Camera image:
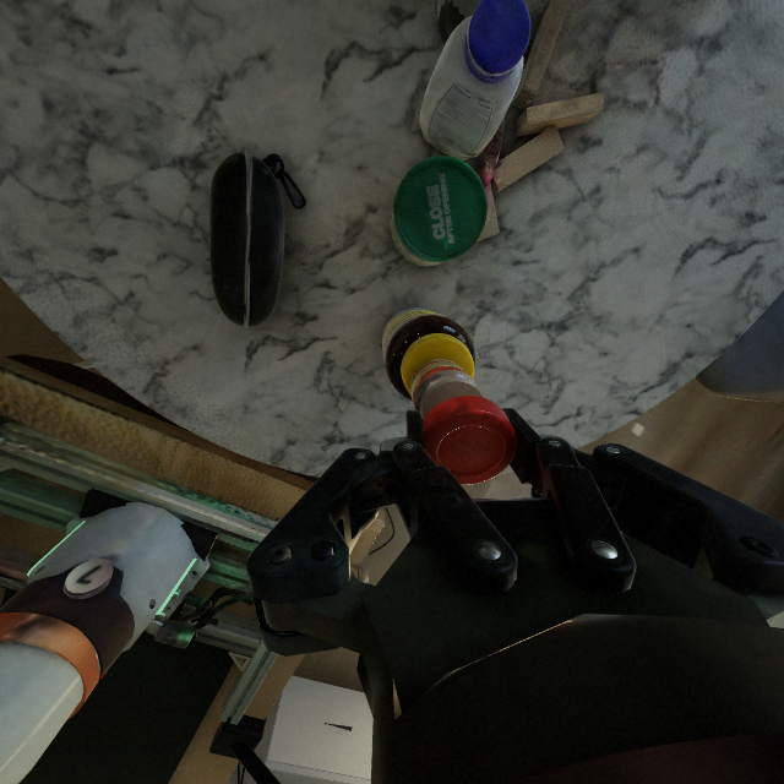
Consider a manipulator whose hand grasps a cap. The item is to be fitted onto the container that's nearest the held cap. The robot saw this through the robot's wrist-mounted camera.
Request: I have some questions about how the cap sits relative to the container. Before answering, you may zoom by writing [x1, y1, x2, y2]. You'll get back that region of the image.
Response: [400, 340, 580, 520]
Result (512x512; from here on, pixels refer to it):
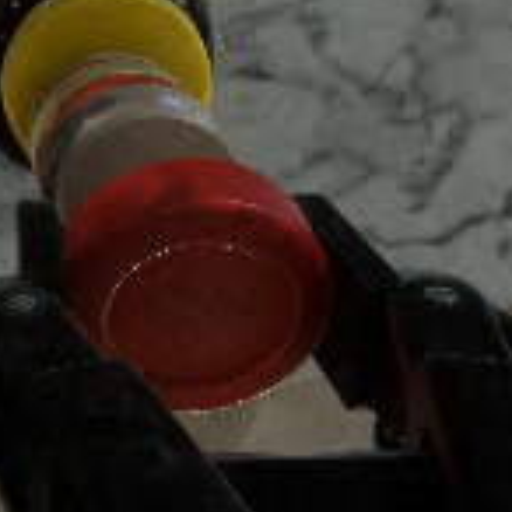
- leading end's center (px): (180, 265)
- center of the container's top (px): (152, 204)
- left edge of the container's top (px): (60, 206)
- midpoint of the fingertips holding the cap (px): (163, 240)
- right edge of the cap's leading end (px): (308, 268)
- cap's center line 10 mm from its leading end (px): (191, 304)
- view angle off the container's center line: 25°
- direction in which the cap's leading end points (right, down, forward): [0.02, -0.51, 0.86]
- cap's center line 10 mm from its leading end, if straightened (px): (197, 292)
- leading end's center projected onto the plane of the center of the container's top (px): (130, 185)

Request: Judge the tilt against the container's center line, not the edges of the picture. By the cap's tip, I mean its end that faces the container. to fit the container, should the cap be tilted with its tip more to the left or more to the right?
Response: left

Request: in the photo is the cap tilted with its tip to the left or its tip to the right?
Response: right

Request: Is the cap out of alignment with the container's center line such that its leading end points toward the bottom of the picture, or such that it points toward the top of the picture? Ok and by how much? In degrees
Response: 13° up

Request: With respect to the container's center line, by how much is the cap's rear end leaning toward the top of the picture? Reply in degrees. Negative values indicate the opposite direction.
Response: -13

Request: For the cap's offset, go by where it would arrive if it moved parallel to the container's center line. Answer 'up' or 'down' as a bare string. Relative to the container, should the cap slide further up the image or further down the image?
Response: down
